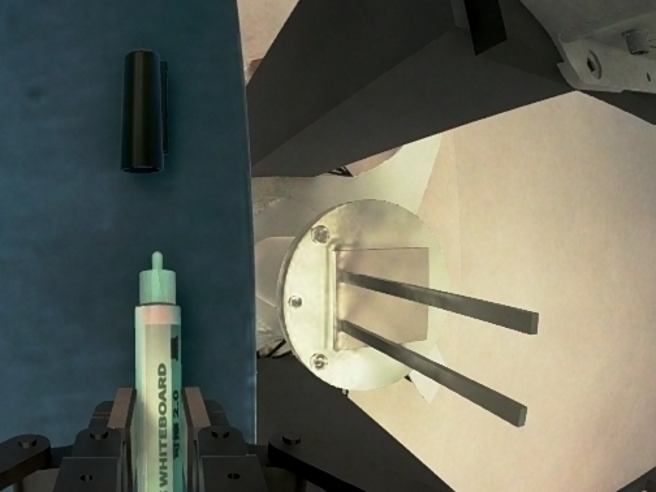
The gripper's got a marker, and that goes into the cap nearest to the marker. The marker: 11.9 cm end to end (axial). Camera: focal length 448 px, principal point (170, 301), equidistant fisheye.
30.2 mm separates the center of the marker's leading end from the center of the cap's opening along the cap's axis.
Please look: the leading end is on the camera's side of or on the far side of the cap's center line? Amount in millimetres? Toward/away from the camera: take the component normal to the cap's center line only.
Can't tell exactly from this view: probably between 8.0 mm to the camera's side and 6.0 mm to the far side. A closer look or another angle would help.

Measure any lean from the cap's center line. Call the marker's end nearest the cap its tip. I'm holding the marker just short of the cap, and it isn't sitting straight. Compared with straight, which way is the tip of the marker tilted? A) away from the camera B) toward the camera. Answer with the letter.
A

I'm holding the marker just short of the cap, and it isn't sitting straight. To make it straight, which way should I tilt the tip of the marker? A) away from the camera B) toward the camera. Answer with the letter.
B

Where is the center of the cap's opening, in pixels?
(141, 170)

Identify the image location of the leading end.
(157, 251)

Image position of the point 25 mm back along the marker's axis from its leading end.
(157, 321)

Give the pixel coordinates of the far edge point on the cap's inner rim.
(142, 172)

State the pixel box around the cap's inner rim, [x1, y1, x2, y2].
[123, 167, 160, 172]

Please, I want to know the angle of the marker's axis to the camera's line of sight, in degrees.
76

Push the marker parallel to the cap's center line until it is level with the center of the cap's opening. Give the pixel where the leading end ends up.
(156, 168)
